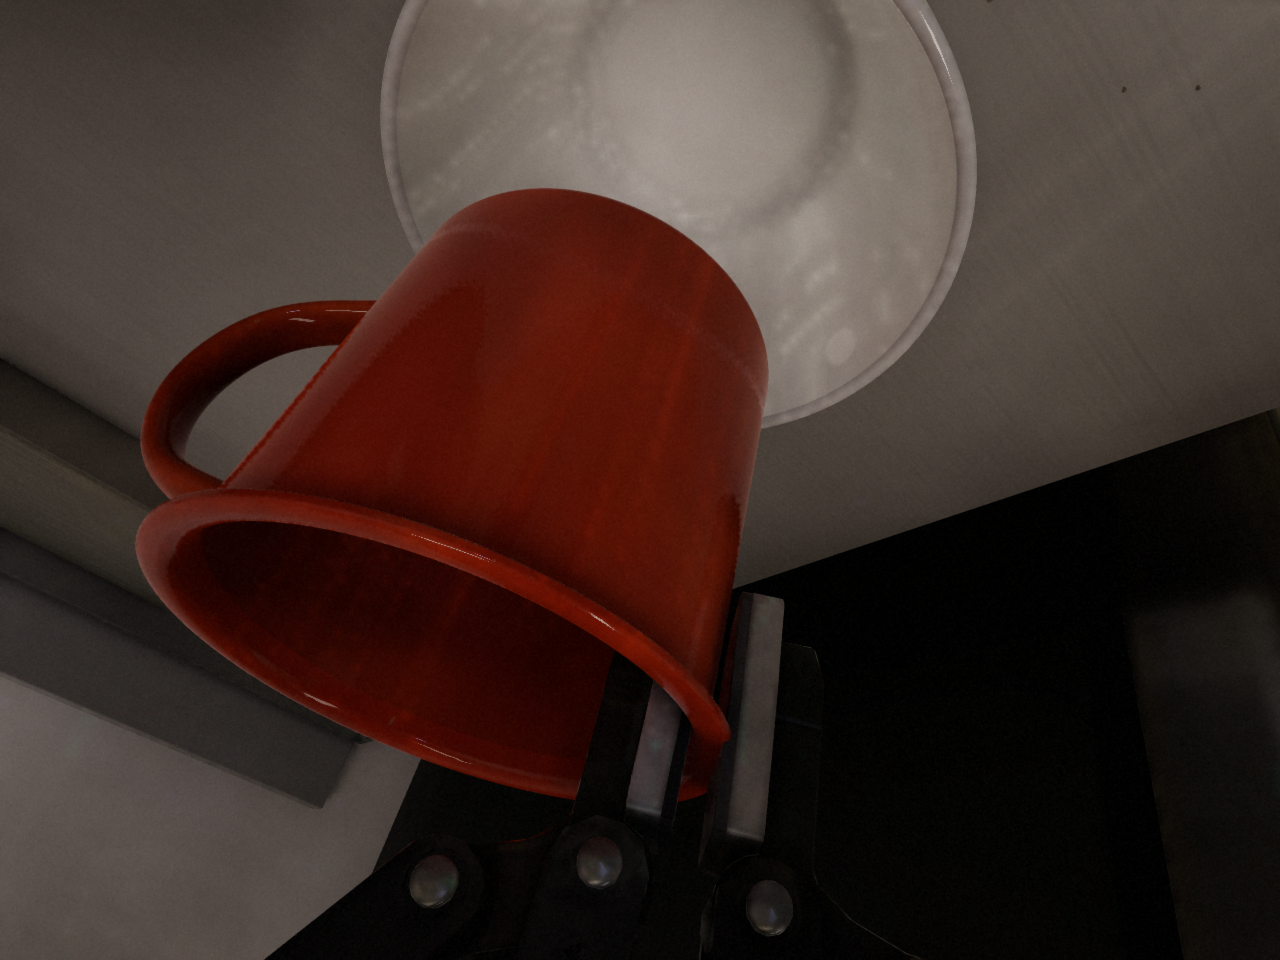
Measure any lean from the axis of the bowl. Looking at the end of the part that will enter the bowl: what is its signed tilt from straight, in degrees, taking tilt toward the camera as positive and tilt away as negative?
1.7°

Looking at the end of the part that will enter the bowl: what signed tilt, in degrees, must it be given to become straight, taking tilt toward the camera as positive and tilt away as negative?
-1.7°

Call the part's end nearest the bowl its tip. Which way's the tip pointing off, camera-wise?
Toward the camera.

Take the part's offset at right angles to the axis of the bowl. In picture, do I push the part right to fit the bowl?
Yes

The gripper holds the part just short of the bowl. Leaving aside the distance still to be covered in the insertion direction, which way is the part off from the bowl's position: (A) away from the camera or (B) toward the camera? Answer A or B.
A

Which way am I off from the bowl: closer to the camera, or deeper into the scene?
Deeper into the scene.
